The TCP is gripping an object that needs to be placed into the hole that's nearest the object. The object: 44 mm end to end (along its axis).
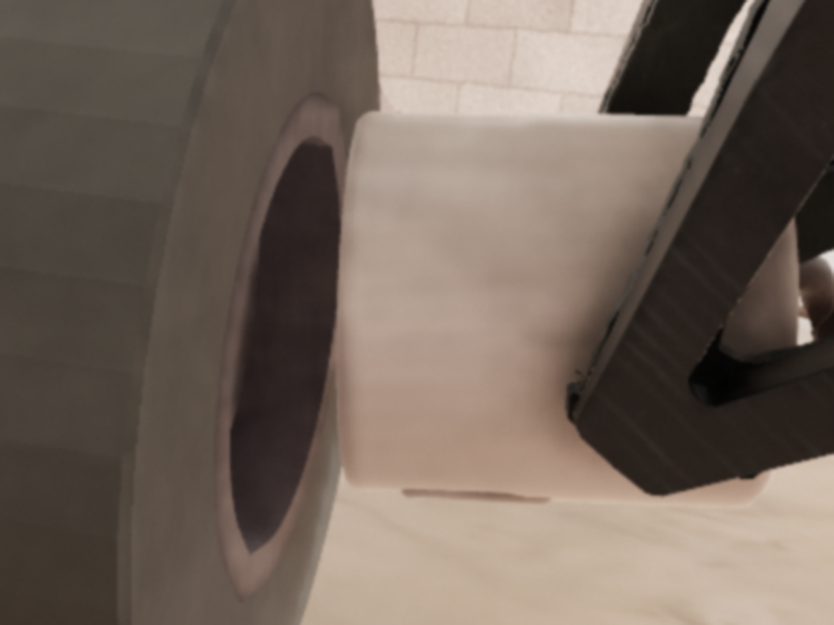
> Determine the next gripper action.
Swing the object's back end 6° down in the image and 5° towards the camera, pivoting on its leading end. Shift the object 5.3 mm down in the image and 6.4 mm towards the camera. Then slide it straight in.
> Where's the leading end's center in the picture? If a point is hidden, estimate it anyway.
(355, 299)
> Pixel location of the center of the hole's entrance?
(293, 340)
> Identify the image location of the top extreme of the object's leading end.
(362, 114)
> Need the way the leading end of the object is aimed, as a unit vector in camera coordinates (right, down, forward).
[-1.00, -0.03, 0.06]
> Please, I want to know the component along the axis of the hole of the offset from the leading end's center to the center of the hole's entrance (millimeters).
4.9 mm
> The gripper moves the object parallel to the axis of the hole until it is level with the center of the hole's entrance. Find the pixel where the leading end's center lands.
(312, 293)
